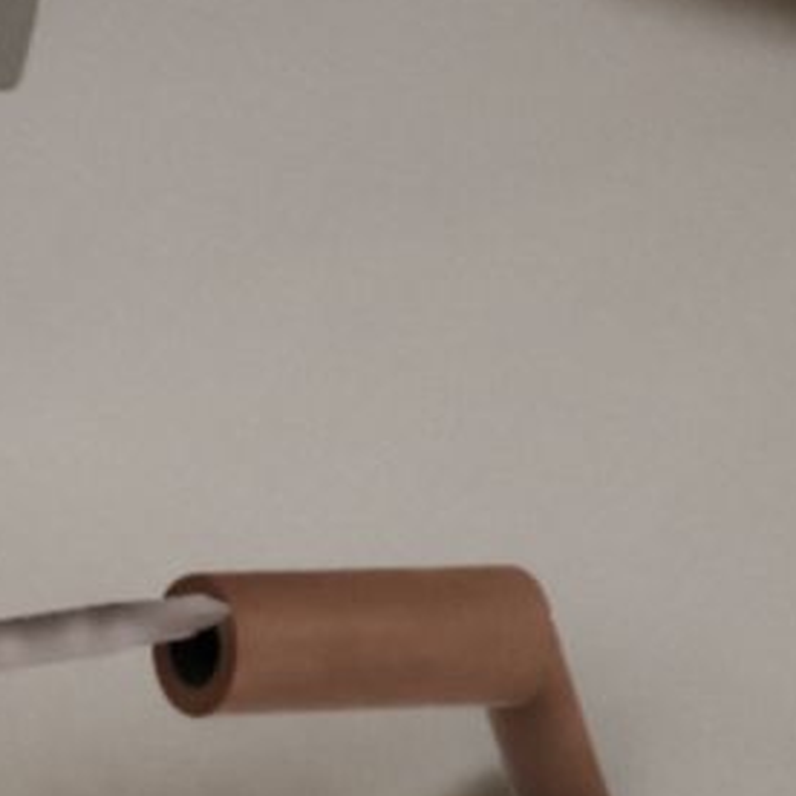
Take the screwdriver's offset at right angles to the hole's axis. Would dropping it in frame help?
Yes

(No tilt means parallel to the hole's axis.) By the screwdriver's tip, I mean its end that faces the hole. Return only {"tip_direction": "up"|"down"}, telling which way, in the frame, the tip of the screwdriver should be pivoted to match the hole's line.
{"tip_direction": "down"}

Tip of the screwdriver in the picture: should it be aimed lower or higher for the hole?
lower

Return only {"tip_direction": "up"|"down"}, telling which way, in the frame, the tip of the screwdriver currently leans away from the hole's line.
{"tip_direction": "up"}

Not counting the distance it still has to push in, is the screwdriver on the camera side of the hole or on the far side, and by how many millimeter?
On the camera side, 8.3 mm.
